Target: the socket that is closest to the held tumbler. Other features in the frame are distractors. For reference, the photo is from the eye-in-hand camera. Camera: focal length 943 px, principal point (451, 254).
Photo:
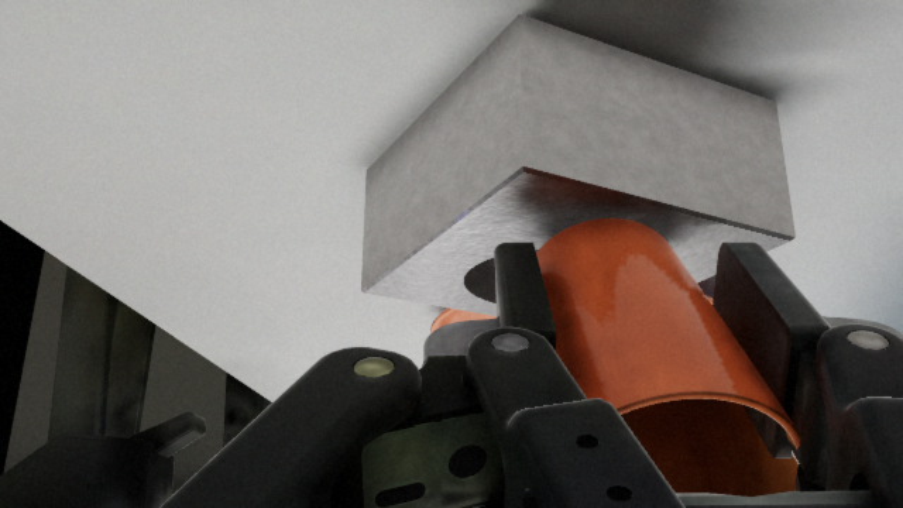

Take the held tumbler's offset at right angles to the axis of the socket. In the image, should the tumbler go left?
Yes

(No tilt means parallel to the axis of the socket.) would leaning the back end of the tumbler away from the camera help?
yes

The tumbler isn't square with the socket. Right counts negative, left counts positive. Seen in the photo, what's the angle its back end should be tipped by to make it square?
9°

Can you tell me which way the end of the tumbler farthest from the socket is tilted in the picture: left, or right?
Right

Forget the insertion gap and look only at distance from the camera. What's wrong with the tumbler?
Too close to the camera.

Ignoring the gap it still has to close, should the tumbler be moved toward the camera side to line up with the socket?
No

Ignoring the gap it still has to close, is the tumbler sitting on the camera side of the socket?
Yes
